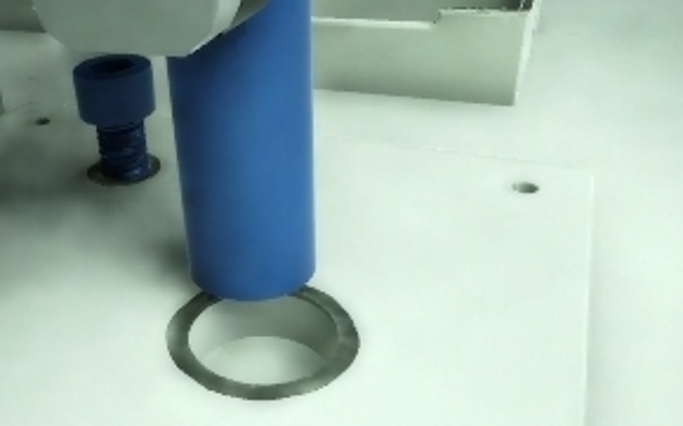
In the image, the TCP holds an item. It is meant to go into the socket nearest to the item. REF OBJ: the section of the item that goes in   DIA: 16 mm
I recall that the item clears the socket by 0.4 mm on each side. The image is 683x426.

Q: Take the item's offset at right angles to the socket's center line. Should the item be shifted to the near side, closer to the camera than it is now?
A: Yes

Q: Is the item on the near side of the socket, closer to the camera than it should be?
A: No

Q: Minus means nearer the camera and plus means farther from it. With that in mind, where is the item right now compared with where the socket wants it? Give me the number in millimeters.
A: +11 mm

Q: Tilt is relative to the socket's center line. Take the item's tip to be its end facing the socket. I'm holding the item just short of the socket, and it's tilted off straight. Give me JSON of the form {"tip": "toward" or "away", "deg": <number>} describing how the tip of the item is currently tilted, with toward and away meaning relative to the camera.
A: {"tip": "toward", "deg": 2}

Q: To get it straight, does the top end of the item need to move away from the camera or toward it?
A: Toward

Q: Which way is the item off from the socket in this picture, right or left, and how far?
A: Left, 1 mm
